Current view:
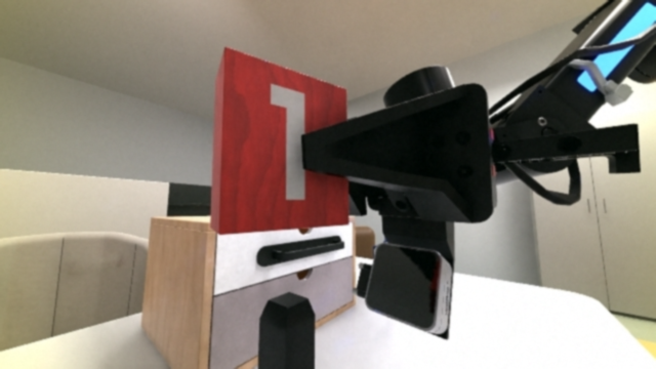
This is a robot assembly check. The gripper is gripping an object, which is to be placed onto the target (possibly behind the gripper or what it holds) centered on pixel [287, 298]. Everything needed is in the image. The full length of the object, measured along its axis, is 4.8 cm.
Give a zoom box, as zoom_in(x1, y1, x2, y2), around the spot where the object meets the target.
zoom_in(120, 79, 410, 369)
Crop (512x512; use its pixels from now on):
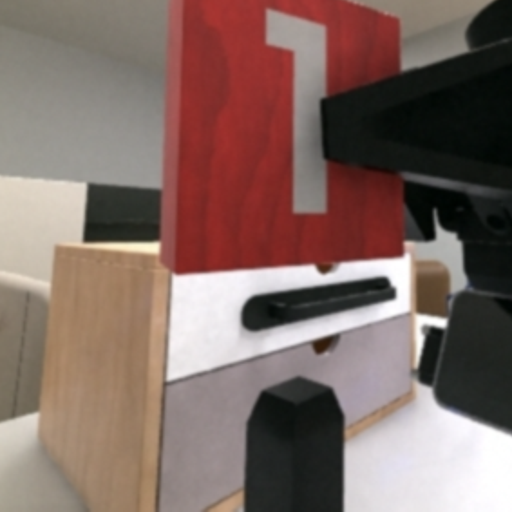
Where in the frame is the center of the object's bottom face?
(287, 260)
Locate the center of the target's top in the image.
(296, 388)
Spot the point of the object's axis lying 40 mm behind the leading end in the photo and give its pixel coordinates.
(289, 50)
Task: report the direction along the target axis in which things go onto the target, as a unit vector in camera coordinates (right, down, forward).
[0.00, 0.99, -0.11]
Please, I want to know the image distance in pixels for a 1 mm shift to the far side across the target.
2.3
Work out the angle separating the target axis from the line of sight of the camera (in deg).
69 degrees
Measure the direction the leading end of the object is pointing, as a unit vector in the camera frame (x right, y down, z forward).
[0.01, 1.00, -0.09]
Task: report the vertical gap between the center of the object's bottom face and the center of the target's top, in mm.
22 mm
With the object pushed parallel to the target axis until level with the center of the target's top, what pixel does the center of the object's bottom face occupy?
(284, 384)
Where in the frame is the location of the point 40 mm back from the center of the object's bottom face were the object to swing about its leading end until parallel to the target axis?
(293, 52)
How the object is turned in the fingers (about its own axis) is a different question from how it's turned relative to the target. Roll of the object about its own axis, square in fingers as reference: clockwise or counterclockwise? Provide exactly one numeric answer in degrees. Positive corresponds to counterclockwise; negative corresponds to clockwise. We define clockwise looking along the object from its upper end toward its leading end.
-14
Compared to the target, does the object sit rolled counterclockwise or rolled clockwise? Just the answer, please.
clockwise
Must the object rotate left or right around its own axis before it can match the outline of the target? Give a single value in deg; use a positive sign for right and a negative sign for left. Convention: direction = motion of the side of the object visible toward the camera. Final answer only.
+13
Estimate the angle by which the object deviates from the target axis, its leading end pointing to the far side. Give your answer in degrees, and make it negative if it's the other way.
+1
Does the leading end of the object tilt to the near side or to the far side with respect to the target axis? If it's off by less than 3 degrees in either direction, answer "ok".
ok
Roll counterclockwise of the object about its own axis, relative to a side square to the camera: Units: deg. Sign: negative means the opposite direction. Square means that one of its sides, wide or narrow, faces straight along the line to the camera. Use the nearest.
+22
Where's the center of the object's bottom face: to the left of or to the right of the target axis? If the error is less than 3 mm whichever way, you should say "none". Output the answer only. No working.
none
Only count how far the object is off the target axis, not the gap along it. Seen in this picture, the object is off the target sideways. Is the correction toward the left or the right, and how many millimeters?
Toward the right, 2 mm
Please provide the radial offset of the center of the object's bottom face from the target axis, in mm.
3 mm
